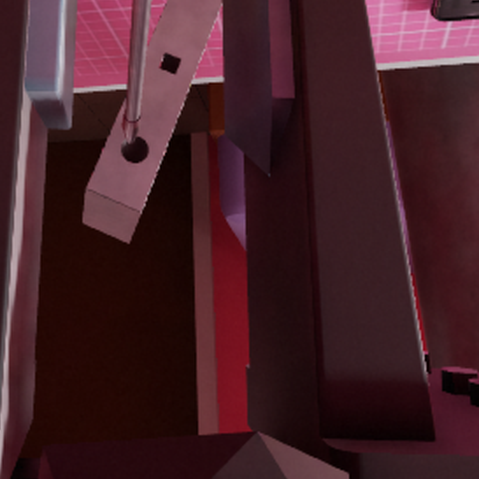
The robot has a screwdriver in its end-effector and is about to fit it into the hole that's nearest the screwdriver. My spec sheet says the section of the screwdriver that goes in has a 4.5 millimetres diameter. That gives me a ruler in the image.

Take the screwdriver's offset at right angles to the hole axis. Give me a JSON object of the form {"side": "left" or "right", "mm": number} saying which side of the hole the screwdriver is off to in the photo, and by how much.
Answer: {"side": "left", "mm": 2}
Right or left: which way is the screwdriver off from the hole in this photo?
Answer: It's off to the left.
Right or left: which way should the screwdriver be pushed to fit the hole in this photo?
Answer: It should be pushed to the right.
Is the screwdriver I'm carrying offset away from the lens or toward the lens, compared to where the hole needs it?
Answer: It's offset toward the lens.
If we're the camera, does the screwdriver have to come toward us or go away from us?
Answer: away from us
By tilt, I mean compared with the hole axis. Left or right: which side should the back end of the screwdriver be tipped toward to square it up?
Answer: Right
